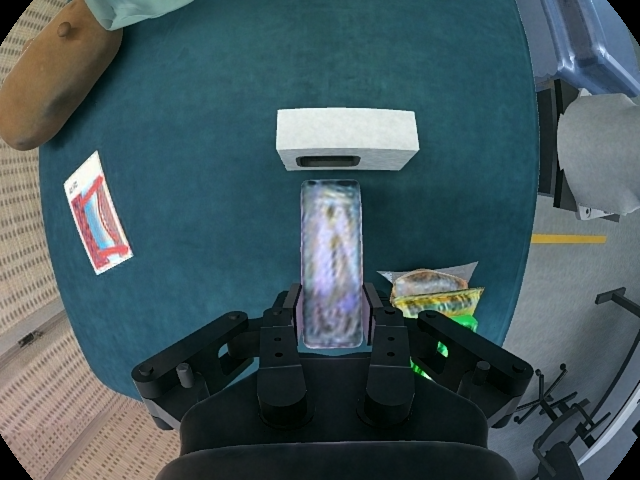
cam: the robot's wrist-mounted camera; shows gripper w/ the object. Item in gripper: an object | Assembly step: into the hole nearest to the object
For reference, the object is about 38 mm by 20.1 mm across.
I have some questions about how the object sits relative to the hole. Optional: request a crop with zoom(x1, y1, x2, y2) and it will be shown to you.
zoom(160, 80, 460, 380)
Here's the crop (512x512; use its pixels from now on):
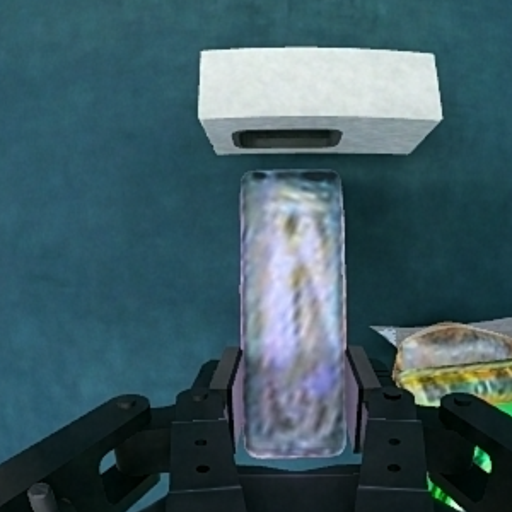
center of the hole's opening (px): [286, 139]
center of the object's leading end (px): [290, 176]
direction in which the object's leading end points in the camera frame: [-0.01, -0.98, 0.22]
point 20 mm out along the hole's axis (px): [287, 186]
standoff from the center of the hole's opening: 17.1 mm
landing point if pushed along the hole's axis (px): [289, 135]
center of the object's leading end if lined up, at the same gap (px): [287, 179]

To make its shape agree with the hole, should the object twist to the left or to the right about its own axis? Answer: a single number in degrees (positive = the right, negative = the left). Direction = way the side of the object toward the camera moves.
2

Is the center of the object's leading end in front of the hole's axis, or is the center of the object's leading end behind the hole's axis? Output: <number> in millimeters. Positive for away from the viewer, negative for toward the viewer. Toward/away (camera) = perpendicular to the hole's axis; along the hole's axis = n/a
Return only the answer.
-4.4

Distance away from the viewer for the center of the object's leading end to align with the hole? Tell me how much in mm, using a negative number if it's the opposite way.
4.4

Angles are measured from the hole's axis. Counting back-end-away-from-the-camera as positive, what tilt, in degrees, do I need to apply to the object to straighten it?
11 degrees

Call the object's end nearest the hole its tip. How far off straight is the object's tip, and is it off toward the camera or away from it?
11°, away from the camera

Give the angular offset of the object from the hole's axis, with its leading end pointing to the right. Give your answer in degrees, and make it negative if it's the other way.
0
